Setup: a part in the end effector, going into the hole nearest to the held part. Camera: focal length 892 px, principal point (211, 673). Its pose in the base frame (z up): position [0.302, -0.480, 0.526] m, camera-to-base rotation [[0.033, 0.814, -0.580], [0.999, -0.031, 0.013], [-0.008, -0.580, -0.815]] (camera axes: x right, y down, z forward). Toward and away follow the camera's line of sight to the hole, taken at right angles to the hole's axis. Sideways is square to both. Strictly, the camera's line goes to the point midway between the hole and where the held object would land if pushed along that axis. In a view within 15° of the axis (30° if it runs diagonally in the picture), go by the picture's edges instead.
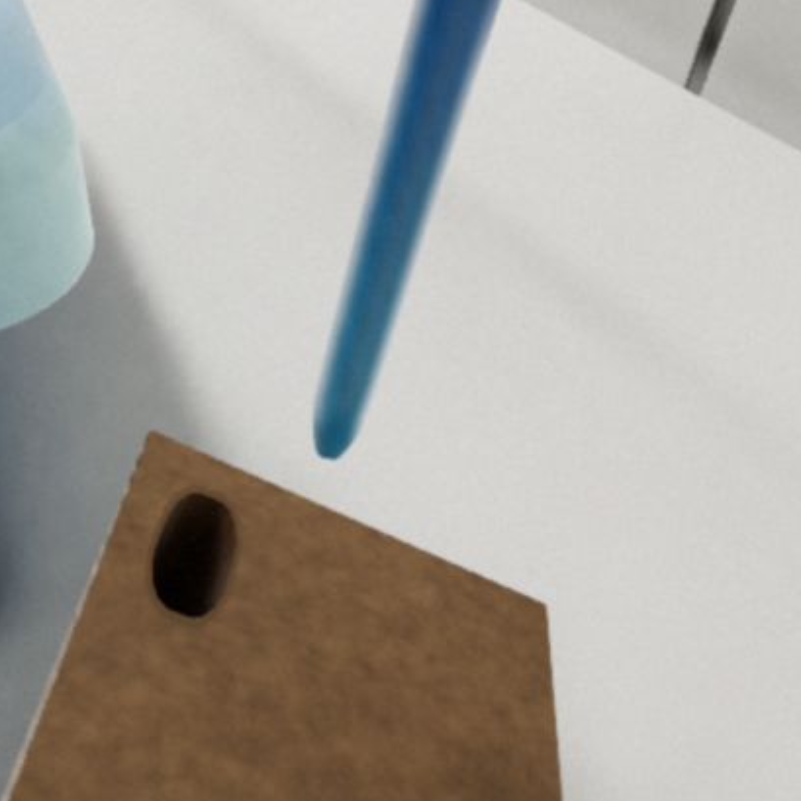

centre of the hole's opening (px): (196, 551)
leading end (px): (329, 442)
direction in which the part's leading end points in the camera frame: [-0.10, 0.54, 0.84]
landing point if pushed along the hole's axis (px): (222, 613)
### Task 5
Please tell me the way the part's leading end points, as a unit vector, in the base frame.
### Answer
[-0.05, -0.11, -0.99]
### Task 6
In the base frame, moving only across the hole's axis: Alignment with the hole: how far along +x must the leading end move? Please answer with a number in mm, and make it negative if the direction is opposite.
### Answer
-7
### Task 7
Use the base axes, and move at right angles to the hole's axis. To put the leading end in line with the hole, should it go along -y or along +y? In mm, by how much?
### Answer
2 mm -y
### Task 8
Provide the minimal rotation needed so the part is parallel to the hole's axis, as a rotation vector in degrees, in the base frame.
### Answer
[-15, -2, 1]
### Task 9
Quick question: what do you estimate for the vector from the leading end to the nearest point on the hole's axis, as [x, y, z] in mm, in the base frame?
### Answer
[-6.7, -2.2, 0.9]
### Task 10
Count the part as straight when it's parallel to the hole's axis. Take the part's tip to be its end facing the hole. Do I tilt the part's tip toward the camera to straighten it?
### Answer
Yes.
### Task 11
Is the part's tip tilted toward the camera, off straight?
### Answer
No.
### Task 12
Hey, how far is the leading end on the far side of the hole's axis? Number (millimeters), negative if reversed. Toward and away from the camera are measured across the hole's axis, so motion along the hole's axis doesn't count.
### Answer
-5
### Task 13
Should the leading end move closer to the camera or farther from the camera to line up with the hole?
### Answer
farther
